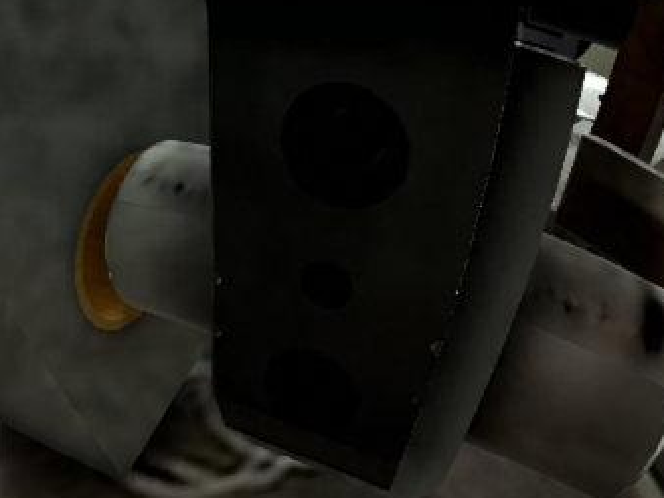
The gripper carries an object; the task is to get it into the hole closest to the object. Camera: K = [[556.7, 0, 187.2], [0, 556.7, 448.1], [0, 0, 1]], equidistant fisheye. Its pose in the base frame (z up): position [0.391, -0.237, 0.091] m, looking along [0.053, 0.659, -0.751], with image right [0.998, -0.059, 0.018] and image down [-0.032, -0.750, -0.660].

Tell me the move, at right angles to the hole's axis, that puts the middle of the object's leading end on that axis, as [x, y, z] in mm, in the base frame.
[1.5, 2.3, -5.1]
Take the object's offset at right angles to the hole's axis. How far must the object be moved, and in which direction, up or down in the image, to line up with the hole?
3 mm down
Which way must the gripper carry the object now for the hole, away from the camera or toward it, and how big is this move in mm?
Away from the camera, 5 mm.
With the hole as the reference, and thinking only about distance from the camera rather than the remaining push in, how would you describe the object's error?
Closer to the camera than the target
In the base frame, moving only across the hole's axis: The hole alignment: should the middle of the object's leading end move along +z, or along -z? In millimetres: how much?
-z, 5 mm
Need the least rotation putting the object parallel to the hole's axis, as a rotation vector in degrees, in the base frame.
[1, 1, 1]
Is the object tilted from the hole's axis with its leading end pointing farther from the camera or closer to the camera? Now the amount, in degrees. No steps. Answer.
farther, 1°
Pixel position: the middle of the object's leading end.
x=152, y=223
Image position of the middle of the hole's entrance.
x=134, y=242
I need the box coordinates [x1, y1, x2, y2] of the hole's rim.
[82, 161, 177, 320]
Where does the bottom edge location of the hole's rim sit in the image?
x=113, y=320
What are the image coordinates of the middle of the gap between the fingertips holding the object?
x=384, y=308
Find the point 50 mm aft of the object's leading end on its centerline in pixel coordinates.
x=573, y=367
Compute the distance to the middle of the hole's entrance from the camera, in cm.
7.6 cm
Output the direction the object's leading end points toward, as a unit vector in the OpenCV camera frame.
[-0.86, -0.38, 0.34]
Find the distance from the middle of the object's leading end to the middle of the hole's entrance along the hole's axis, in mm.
5 mm
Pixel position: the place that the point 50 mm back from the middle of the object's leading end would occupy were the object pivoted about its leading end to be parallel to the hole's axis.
x=569, y=371
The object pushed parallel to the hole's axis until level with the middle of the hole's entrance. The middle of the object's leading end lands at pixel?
x=120, y=215
